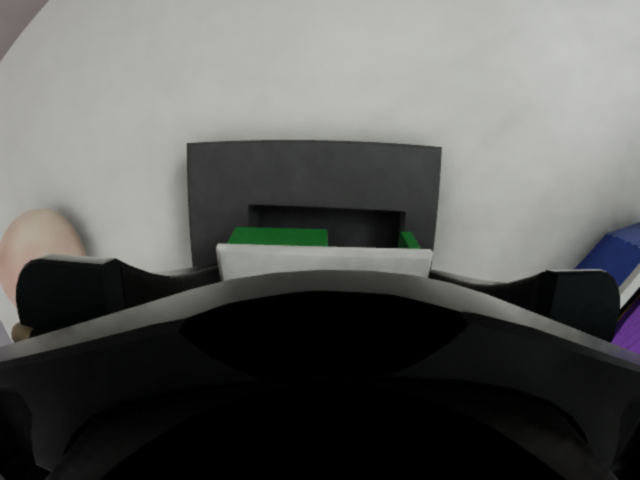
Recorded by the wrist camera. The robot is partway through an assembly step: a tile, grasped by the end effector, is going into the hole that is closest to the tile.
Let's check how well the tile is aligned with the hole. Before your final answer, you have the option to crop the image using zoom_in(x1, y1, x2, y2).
zoom_in(200, 100, 540, 440)
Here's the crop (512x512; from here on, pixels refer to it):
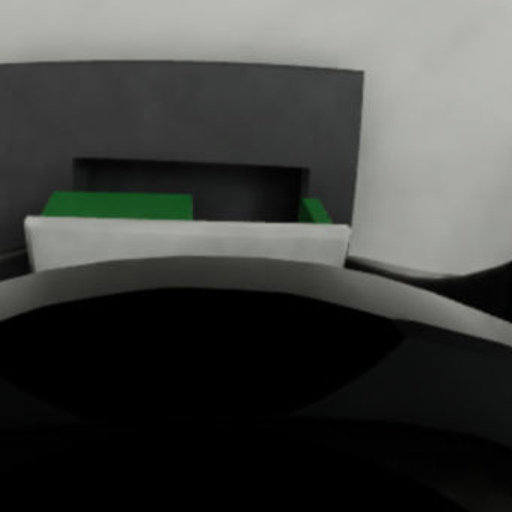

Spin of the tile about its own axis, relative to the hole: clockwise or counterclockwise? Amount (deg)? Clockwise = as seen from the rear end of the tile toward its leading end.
clockwise, 1°

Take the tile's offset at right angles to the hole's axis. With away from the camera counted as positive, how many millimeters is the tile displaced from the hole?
3.5 mm

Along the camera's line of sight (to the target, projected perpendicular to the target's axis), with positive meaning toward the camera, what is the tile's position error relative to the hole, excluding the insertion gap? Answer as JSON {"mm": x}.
{"mm": -3.5}

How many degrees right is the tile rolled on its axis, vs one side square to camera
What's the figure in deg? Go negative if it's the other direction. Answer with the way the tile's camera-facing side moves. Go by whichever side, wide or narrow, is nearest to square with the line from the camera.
2

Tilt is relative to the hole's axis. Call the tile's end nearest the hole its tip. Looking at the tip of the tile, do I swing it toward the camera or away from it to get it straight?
Away

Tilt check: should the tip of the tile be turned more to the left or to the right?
right

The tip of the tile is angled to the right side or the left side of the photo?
It is angled to the left side.

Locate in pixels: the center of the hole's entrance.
(186, 254)

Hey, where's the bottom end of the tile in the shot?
(183, 284)

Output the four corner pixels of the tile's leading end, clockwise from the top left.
(53, 190), (318, 198), (289, 357), (71, 352)

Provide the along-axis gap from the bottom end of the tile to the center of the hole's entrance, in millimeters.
10.7 mm

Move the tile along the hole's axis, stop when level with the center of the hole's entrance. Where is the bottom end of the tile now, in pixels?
(188, 268)
